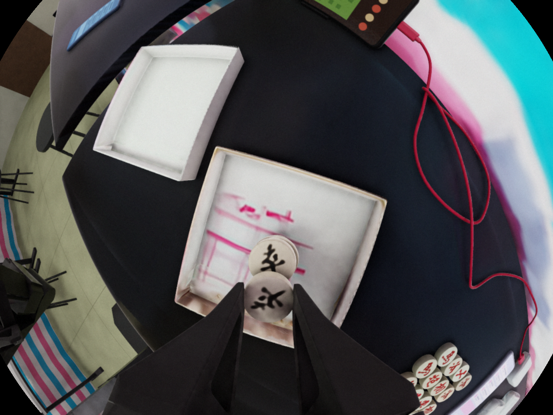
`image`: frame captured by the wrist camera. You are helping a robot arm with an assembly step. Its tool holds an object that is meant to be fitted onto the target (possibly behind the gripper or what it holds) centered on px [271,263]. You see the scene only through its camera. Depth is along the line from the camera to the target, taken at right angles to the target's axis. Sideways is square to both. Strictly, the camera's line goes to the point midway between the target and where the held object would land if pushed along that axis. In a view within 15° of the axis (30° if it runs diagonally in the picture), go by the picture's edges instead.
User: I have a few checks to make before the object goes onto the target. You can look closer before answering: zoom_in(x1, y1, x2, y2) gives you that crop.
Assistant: zoom_in(210, 220, 360, 370)
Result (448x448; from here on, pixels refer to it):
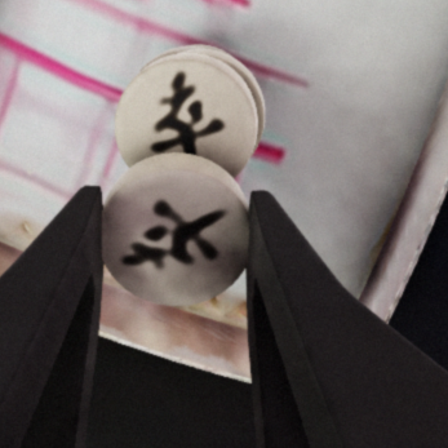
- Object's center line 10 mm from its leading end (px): [175, 241]
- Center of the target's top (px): [183, 130]
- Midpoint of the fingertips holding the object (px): [175, 215]
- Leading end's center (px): [176, 218]
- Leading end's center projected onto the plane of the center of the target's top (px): [178, 212]
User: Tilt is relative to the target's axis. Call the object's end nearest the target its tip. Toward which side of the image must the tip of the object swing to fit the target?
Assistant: Right
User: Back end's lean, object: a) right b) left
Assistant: a
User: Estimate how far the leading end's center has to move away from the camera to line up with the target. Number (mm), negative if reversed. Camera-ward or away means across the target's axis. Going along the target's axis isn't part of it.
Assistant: -15.5
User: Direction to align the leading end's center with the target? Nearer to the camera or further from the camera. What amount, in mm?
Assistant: Nearer, 15.5 mm
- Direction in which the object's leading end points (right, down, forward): [-0.01, 0.00, 1.00]
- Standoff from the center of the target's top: 3.0 mm
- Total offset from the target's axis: 16.3 mm
